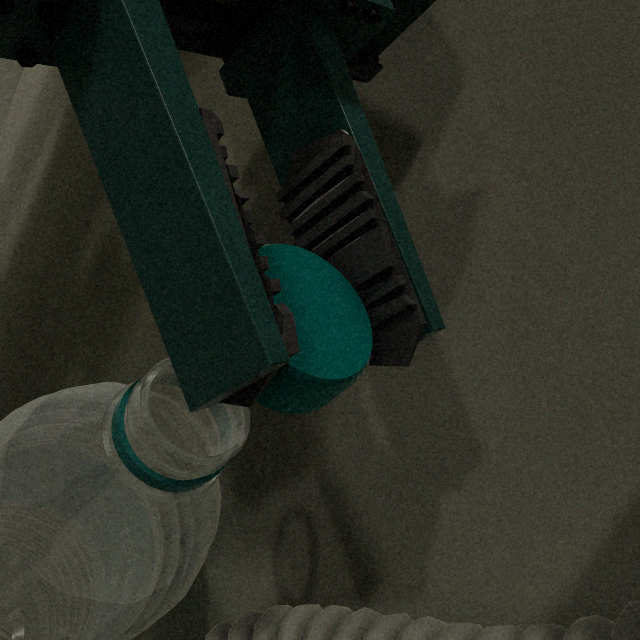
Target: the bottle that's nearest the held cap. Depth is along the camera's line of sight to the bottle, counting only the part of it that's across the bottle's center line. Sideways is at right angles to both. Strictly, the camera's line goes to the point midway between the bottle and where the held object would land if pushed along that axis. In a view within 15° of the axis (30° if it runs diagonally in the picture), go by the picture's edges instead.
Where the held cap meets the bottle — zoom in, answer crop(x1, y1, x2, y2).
crop(40, 180, 380, 520)
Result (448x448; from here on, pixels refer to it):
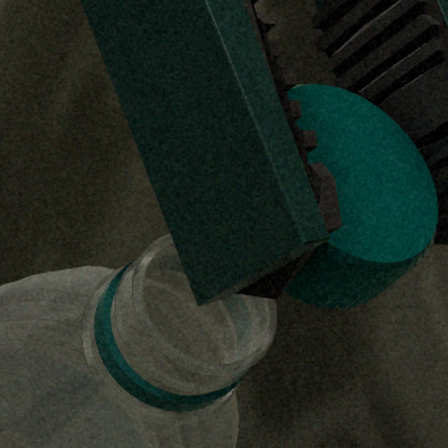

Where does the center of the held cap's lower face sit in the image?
(311, 211)

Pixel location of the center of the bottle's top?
(210, 297)

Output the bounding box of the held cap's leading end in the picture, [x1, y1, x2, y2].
[214, 122, 397, 309]

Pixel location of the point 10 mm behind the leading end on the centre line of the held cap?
(348, 176)

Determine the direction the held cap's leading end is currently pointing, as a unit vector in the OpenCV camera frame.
[-0.57, 0.51, 0.64]

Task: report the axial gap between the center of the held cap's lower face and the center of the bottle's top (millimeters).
33.3 mm

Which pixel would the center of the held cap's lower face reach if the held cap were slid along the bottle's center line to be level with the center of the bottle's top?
(211, 307)

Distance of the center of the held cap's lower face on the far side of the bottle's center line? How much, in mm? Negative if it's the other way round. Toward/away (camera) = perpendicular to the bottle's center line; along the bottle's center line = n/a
-1.3

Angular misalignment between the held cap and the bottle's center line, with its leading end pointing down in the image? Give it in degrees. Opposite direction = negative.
-0.5

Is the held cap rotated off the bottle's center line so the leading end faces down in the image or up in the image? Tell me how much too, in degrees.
Up, 0.5°

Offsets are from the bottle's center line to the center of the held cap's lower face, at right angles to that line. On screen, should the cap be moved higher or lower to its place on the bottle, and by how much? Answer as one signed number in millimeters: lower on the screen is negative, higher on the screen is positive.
+1.3 mm

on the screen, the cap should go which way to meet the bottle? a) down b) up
b

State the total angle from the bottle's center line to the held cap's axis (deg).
0.7°
